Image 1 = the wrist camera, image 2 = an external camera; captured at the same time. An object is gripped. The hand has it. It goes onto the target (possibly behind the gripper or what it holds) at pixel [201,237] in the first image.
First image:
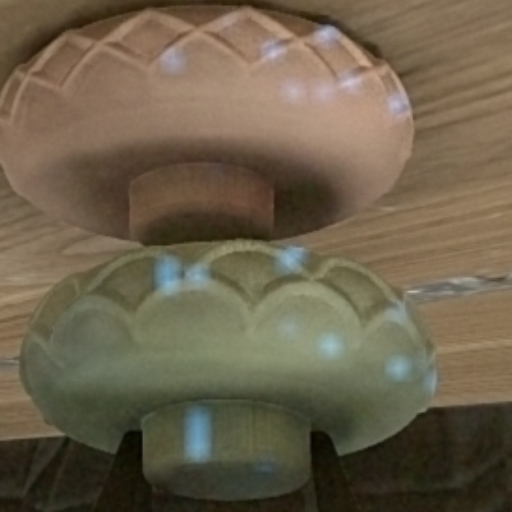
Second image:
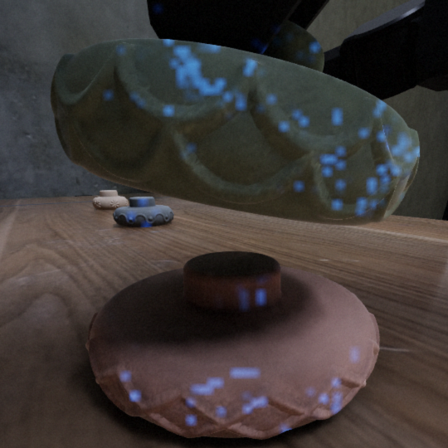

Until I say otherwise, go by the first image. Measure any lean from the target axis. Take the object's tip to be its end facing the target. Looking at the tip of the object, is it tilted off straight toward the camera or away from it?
Away

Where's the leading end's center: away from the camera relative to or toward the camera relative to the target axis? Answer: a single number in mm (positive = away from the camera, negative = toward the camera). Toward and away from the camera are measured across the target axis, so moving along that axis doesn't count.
-0.6

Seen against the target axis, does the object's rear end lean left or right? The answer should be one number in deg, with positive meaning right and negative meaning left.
0
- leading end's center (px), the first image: (224, 324)
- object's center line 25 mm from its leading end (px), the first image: (226, 473)
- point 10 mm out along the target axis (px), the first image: (201, 291)
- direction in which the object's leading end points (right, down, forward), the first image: [0.03, -0.84, 0.55]
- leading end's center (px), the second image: (232, 196)
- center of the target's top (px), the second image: (231, 261)
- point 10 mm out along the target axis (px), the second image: (231, 221)
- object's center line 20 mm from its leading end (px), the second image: (250, 85)
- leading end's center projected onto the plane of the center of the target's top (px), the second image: (233, 265)
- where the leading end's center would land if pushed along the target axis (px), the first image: (223, 236)

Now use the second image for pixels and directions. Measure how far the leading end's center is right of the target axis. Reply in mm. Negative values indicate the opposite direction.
0.4

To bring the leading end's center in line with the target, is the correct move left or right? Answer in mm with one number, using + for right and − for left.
-0.4
